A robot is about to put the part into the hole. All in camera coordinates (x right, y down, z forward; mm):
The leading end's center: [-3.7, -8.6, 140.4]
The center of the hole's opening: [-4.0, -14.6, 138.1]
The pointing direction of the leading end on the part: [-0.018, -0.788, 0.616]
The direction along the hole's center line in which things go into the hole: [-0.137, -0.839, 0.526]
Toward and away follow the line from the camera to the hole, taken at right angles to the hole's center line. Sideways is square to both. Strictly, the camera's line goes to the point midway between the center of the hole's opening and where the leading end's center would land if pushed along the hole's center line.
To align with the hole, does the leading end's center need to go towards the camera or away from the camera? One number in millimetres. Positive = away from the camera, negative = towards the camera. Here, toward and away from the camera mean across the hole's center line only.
-5

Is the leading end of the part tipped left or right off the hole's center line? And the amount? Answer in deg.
Right, 6 degrees

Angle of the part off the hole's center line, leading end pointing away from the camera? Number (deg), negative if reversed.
6
